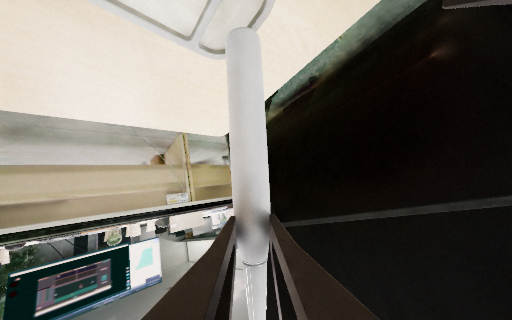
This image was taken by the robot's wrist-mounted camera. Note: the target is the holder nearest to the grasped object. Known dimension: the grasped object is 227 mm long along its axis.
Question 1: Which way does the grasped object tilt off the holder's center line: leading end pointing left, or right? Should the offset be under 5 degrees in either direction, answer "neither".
right

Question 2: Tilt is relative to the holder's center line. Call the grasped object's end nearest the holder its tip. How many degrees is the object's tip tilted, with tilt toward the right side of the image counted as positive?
11°

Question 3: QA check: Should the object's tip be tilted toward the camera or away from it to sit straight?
The tip should be tilted 9° away from the camera.

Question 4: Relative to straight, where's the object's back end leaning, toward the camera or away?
It's leaning away from the camera.

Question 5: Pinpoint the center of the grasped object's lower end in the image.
(242,40)

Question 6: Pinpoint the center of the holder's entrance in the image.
(234,20)

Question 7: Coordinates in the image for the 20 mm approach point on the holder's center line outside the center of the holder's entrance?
(239,41)

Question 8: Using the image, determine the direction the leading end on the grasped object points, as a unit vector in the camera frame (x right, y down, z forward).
[-0.06, -0.99, 0.09]

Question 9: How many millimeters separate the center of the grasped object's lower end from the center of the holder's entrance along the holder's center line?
20.5 mm

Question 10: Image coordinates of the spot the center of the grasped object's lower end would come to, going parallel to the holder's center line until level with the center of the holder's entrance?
(237,19)

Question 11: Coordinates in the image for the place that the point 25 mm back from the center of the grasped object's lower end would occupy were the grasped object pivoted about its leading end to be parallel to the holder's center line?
(250,68)

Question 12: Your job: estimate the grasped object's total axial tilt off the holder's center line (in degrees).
14 degrees
